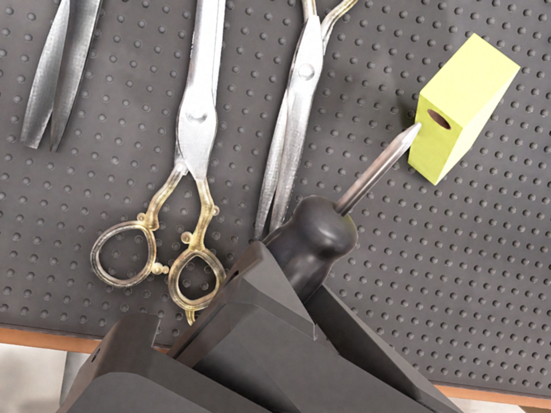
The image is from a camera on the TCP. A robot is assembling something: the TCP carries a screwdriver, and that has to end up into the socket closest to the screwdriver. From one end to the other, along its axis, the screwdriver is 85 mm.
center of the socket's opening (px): (439, 119)
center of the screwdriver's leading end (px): (420, 122)
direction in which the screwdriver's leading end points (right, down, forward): [0.60, -0.70, -0.38]
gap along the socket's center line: 5 mm
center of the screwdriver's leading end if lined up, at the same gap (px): (426, 133)
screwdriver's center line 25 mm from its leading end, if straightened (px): (362, 185)
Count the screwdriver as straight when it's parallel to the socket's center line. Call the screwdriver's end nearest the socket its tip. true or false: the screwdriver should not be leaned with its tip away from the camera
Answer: false
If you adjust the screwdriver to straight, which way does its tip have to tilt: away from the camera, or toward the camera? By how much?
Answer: Away from the camera, 20 degrees
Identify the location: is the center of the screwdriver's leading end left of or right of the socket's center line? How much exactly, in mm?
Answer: 3 mm left
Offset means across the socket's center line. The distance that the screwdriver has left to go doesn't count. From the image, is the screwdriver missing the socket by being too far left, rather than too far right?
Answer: Yes
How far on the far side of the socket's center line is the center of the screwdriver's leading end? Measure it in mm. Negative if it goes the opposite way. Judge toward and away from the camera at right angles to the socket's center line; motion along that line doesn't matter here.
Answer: -4
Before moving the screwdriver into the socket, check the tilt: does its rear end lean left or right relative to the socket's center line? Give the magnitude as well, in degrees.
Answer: 0°
